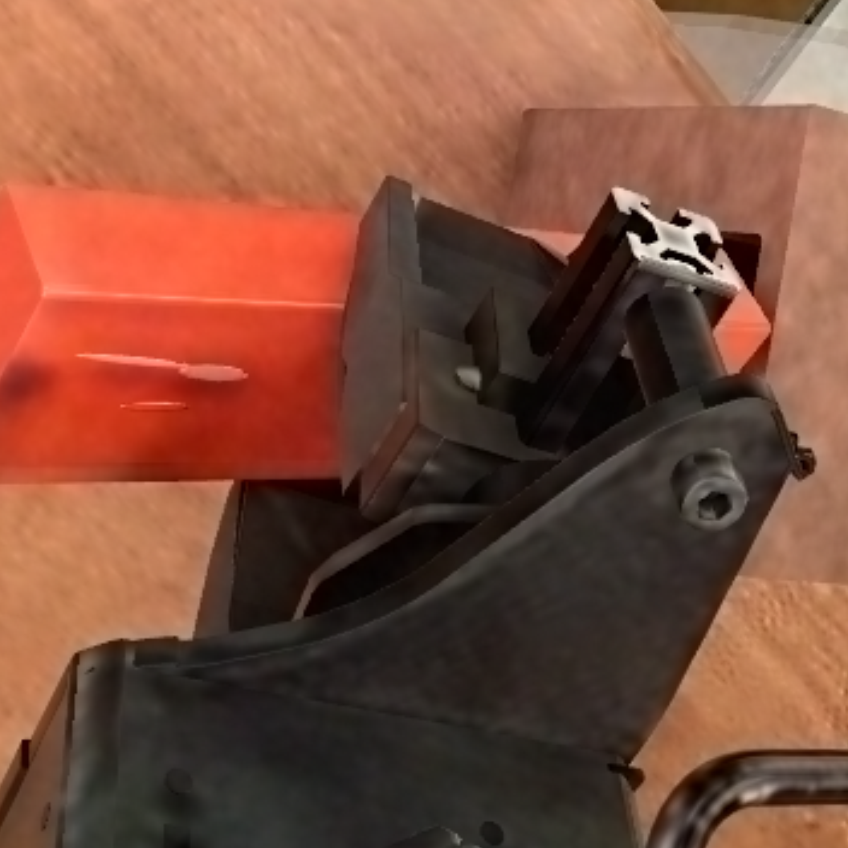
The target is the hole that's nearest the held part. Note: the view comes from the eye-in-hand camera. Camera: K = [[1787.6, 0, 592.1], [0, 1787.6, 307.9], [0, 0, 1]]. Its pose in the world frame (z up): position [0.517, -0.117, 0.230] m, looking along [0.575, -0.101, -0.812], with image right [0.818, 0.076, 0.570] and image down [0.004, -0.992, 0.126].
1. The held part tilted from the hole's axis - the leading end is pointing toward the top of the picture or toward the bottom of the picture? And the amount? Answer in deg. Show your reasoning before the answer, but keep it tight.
Leading end at (691, 361)
50 mm back along its center line: (362, 346)
If it were straight, that would be at (343, 302)
The difference has a component of 39.5 px toward the bottom of the picture
At about 9.16 px/mm, that's 39.5 / 9.16 = 4.3 mm
Its back end leans asin(4.3 / 50) = 5° that way, so its leading end points toward the top of the picture
Answer: up, 5°
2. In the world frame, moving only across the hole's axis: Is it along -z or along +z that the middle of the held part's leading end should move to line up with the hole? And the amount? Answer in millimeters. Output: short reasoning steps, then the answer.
Move toward the bottom of the picture ≈ -1.7 mm, along [-0.14, -0.99, 0.04]
Move to the far side ≈ 2.1 mm, along [-0.01, -0.04, -1.00]
z: -1.7 × 0.04 + 2.1 × -1.0 = -2.2 mm
Answer: -z, 2.2 mm
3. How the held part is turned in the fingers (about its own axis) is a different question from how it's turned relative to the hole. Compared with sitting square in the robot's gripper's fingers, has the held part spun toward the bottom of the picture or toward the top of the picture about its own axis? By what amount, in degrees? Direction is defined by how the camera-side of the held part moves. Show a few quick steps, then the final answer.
Across its leading end, its midline runs from (665, 319) to (717, 404)
Square in the fingers, that would run from (663, 323) to (720, 400)
So it's rolled about 6° toward the bottom of the picture
Answer: down, 6°
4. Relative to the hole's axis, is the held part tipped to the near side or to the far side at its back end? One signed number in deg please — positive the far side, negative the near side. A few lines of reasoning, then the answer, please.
If it were straight, the held part would be seen about 51° from end-on
It's seen about 45° from end-on
Its back end leans 51 - 45 = 6° to the near side, so its leading end points to the far side
Answer: -6
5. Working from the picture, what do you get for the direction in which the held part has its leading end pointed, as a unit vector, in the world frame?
[0.99, -0.06, -0.10]
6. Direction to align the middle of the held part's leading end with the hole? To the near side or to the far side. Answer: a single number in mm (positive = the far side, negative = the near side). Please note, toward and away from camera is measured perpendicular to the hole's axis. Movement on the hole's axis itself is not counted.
2.1
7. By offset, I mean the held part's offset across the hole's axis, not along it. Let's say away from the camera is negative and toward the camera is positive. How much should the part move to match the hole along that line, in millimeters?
-2.1 mm
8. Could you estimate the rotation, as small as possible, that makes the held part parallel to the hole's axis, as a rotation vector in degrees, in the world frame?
[-1, -6, -5]
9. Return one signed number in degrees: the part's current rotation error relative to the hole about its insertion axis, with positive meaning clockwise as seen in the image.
42
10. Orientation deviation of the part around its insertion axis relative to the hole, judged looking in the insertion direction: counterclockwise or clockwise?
clockwise
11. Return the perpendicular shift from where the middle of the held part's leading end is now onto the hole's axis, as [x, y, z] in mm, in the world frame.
[0.2, 1.6, -2.1]
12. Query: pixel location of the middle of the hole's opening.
(698, 349)
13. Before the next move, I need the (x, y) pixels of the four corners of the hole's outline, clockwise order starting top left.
(677, 227), (763, 234), (722, 478), (638, 457)
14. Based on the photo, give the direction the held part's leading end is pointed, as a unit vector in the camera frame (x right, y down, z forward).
[0.75, 0.05, 0.66]
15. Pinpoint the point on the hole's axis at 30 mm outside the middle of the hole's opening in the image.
(505, 315)
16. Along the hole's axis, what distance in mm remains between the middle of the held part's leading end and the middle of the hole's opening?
2.6 mm
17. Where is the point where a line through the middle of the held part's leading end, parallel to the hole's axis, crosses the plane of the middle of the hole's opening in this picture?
(706, 364)
